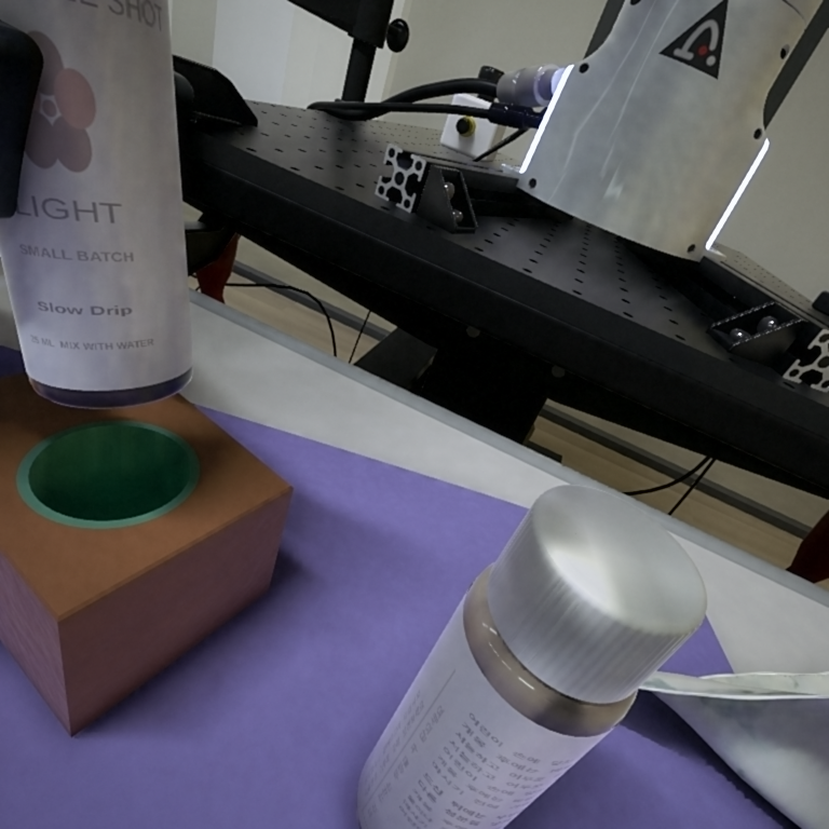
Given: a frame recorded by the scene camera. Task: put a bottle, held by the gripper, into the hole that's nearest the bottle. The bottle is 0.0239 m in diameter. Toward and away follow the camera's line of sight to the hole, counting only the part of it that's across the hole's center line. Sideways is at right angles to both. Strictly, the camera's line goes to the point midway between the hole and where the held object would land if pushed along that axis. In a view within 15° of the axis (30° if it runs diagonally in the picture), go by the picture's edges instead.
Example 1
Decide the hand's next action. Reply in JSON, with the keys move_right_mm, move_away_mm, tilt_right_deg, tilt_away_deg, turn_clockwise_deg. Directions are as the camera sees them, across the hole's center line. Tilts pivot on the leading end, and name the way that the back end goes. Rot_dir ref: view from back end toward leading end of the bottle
{"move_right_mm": -0.6, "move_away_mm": 0.3, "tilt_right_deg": 6, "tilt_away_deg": -12, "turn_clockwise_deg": 0}
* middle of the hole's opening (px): (115, 468)
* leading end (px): (118, 382)
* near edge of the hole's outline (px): (115, 520)
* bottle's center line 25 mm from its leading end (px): (96, 227)
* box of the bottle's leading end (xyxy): [33, 358, 193, 412]
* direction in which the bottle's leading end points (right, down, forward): [-0.12, 0.90, 0.43]
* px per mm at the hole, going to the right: 6.1
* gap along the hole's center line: 20.0 mm
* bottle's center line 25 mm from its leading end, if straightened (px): (117, 238)
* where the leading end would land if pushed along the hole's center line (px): (119, 469)
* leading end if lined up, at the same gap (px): (114, 381)
